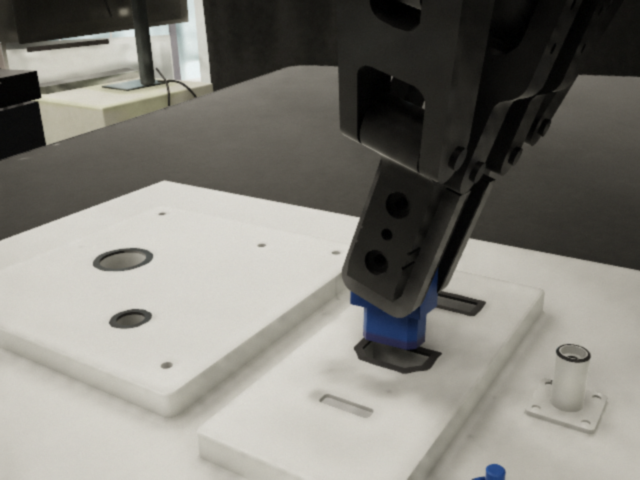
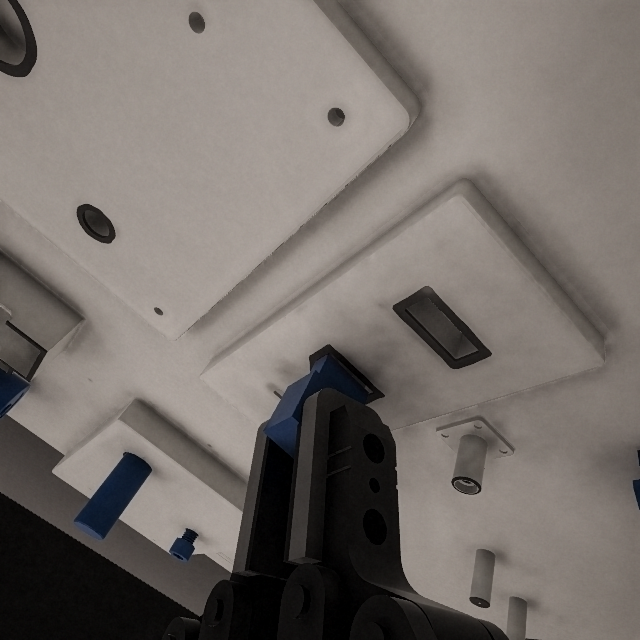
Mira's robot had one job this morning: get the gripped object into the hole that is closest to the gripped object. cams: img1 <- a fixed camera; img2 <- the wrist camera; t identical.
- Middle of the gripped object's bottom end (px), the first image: (392, 339)
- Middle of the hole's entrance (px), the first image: (392, 353)
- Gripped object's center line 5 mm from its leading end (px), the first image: (392, 323)
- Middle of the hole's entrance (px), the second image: (341, 377)
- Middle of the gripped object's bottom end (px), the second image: (340, 378)
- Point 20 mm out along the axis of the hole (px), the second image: (315, 432)
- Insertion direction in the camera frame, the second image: [0.37, -0.64, 0.67]
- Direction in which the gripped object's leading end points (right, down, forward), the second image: [0.32, -0.57, 0.76]
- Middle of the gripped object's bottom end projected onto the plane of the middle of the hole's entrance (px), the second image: (343, 371)
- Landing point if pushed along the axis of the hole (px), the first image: (391, 348)
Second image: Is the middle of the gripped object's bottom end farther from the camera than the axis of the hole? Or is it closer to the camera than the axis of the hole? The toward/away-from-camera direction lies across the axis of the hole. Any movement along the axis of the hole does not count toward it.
Closer
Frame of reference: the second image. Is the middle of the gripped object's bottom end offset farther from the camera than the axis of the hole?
No
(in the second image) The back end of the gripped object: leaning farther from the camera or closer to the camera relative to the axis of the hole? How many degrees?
Closer, 6.6 degrees
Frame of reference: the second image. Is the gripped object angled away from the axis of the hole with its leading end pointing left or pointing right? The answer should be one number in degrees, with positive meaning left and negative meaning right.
0.9
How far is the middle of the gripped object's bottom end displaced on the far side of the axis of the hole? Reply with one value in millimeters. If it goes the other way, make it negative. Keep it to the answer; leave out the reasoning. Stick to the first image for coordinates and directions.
3
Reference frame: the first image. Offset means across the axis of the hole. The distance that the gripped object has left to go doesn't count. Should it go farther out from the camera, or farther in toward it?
Farther in toward the camera, 3 mm.
